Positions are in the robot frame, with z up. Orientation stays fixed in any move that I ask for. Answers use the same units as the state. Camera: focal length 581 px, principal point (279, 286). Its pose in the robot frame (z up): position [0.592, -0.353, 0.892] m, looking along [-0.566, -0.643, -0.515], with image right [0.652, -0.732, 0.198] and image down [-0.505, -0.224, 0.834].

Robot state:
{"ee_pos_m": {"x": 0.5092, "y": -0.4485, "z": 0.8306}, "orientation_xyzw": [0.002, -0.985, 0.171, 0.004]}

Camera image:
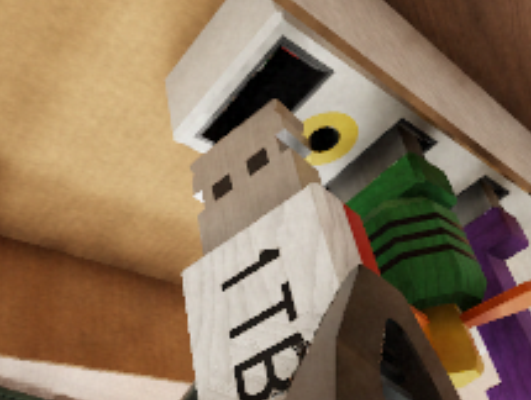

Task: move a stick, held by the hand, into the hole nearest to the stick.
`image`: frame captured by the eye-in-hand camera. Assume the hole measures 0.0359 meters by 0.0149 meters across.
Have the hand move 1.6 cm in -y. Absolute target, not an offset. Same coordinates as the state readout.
{"x": 0.5092, "y": -0.4645, "z": 0.8306}
